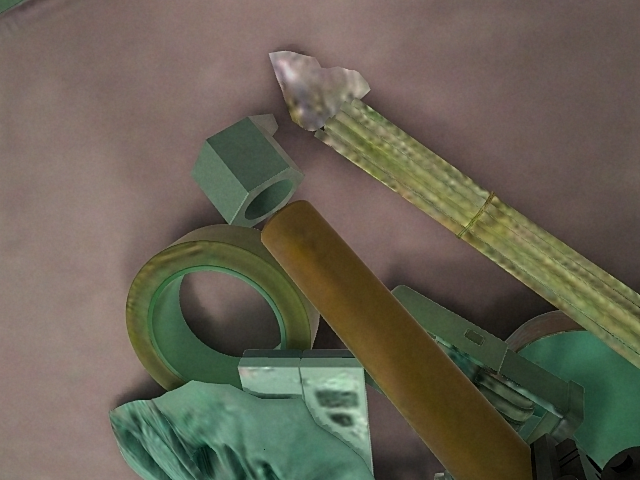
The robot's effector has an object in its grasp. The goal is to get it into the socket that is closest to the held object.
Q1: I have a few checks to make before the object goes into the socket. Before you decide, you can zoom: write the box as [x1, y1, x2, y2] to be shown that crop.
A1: [150, 120, 470, 440]
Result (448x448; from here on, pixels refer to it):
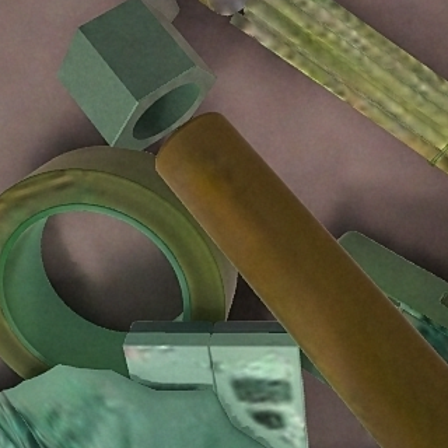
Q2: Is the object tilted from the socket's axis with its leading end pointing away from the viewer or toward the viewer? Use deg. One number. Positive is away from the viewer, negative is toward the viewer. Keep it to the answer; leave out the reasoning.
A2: 7
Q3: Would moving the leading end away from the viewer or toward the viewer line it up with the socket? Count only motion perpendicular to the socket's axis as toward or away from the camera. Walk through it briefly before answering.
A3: Leading end at (188, 140), socket at (166, 111)
Gap along the axis ≈ 16.0 mm
Pushed straight in, it lands at (157, 102)
Its miss has a component of 13.2 px toward the viewer
Scale that way ≈ 1.12 px/mm
Offset = 13.2 / 1.12 = 11.8 mm
Final answer: Away
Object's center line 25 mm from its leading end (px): (239, 200)
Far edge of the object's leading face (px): (198, 153)
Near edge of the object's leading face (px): (176, 126)
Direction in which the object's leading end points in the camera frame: [-0.62, -0.71, 0.32]
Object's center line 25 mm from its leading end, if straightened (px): (239, 203)
